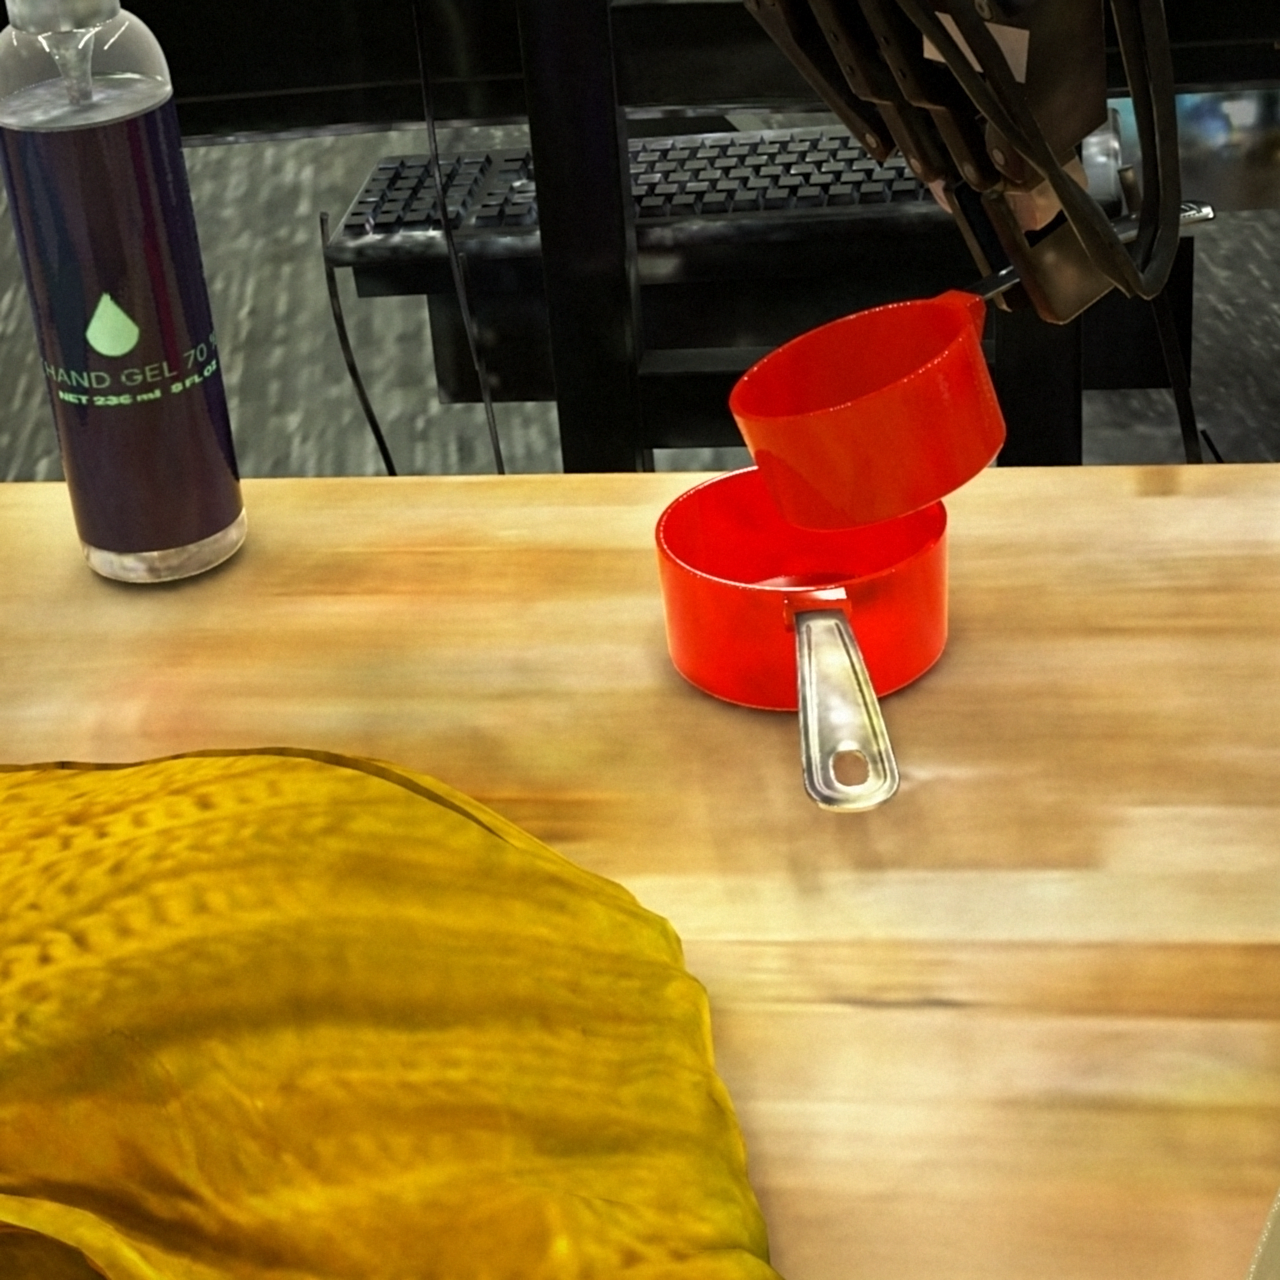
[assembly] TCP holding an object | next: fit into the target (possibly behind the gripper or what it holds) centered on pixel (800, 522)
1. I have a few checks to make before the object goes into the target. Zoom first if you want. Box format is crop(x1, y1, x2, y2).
crop(570, 130, 1280, 840)
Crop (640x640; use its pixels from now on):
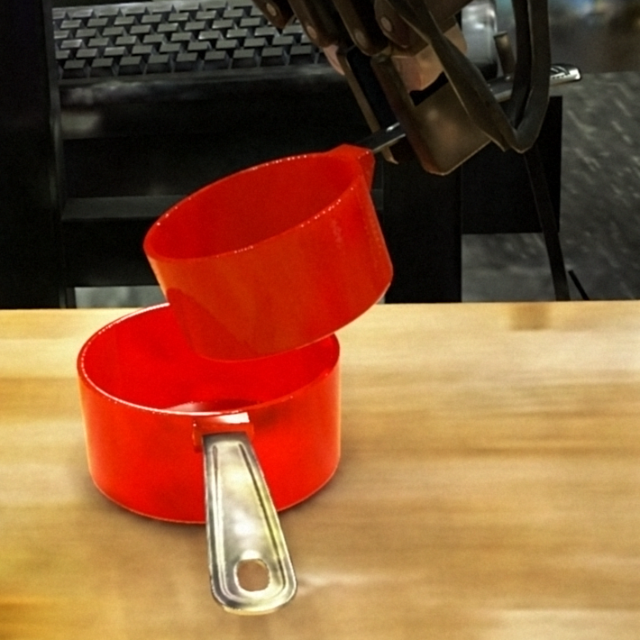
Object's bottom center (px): (291, 309)
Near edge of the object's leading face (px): (293, 352)
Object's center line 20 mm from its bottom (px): (266, 245)
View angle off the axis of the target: 64 degrees
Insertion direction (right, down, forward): [0.08, 0.87, 0.48]
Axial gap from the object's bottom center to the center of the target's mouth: 10.4 mm
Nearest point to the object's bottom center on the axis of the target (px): (205, 319)
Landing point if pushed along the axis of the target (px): (292, 343)
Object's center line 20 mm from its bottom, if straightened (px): (288, 242)
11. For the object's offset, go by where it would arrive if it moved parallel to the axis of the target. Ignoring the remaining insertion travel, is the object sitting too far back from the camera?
Yes.
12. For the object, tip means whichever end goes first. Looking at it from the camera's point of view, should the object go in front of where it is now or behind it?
front
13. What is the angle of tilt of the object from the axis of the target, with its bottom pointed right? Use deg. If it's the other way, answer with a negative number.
17
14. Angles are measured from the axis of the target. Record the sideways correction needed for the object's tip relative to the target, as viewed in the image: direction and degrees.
Left, 17°
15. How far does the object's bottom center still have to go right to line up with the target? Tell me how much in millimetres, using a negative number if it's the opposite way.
-23.5
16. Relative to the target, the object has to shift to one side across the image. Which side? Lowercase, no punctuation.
left
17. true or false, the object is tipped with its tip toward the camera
true
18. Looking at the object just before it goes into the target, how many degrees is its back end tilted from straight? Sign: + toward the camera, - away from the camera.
-3°
